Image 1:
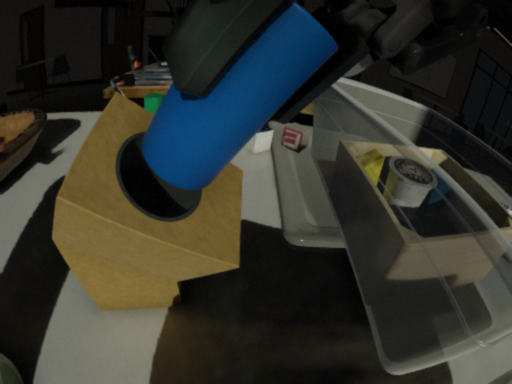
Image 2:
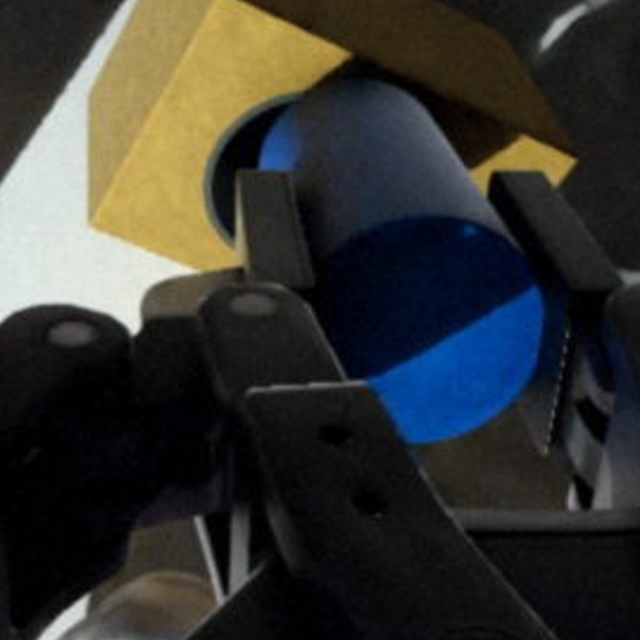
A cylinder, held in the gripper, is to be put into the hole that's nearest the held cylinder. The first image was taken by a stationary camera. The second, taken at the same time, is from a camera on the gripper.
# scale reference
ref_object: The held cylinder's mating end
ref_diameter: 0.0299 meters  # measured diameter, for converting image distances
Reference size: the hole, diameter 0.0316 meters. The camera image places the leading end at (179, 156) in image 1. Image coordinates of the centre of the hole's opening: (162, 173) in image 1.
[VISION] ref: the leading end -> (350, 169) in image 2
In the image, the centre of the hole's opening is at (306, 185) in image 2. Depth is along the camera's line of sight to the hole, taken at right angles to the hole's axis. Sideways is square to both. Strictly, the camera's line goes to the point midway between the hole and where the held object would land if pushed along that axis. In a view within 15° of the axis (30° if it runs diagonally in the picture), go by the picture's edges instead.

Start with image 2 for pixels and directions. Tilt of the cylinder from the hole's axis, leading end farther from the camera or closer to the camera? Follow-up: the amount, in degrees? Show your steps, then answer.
Leading end at (350, 169)
50 mm back along its center line: (409, 301)
If it were straight, that would be at (417, 366)
The difference has a component of 60.0 px closer to the camera
At about 6.11 px/mm, that's 60.0 / 6.11 = 9.8 mm
Its back end leans asin(9.8 / 50) = 11° that way, so its leading end points farther from the camera
So: 11° farther

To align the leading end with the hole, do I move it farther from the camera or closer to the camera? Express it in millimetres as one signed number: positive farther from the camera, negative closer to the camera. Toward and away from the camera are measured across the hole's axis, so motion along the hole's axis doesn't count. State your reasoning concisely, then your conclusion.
Image 2: leading end at (350, 169), hole at (306, 185)
Image 1: leading end at (179, 156), hole at (162, 173)
Let g be the gap along the axis, d the offset away from image 2's camera, and s the offset to the right in image 2
s ≈ 7.5 mm
In image 2 it looks -0.5 mm out along the axis: 0.53 g + 0.85 d - 0.03 s = -0.5
In image 1 it looks 8.7 mm out along the axis: 0.63 g - 0.26 d + 0.73 s = 8.7
Solving: g = 4.0 mm, d = -2.8 mm
So: 2.8
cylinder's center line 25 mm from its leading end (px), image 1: (218, 103)
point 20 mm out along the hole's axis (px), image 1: (194, 143)
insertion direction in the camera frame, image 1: [-0.73, 0.38, 0.57]
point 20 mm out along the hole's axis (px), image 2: (325, 252)
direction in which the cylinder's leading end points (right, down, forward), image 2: [0.02, -0.43, 0.90]
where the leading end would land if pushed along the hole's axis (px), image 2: (346, 156)
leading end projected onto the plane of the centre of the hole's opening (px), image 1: (174, 161)

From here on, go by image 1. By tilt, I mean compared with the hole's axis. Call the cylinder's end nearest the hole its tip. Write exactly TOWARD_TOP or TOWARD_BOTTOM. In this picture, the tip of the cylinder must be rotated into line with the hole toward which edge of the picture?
TOWARD_TOP
